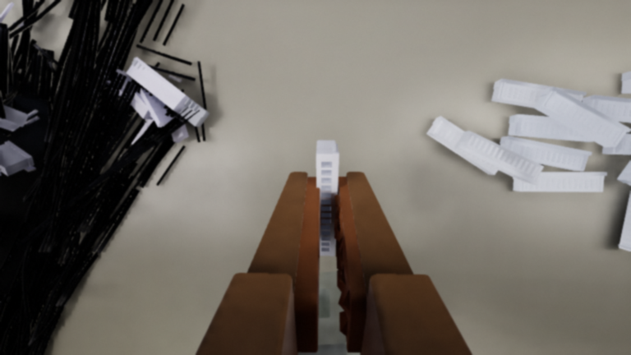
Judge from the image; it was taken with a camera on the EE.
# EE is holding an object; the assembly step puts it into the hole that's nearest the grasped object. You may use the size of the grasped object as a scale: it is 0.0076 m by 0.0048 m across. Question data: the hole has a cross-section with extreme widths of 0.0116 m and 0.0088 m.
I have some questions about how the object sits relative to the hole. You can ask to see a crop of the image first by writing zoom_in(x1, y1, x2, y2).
zoom_in(160, 95, 420, 355)
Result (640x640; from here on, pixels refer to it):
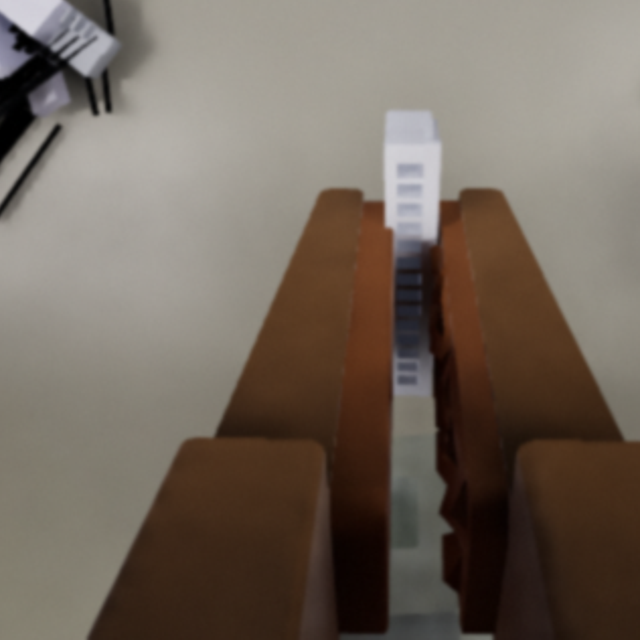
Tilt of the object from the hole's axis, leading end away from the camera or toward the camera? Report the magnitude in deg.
Away, 18°
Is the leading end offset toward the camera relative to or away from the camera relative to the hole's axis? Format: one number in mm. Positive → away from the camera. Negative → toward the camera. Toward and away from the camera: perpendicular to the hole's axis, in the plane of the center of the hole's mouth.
1.4
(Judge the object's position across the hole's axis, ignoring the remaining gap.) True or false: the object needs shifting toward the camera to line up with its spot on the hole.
True
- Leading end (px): [409, 370]
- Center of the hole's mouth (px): [381, 511]
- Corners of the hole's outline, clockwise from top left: [350, 479], [418, 475], [418, 547], [339, 552]
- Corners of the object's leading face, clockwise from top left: [389, 345], [429, 346], [431, 397], [387, 396]
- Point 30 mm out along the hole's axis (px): [347, 279]
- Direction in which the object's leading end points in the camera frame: [0.01, 0.83, 0.55]
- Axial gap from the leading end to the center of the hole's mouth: 17.4 mm
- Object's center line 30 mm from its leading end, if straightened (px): [376, 109]
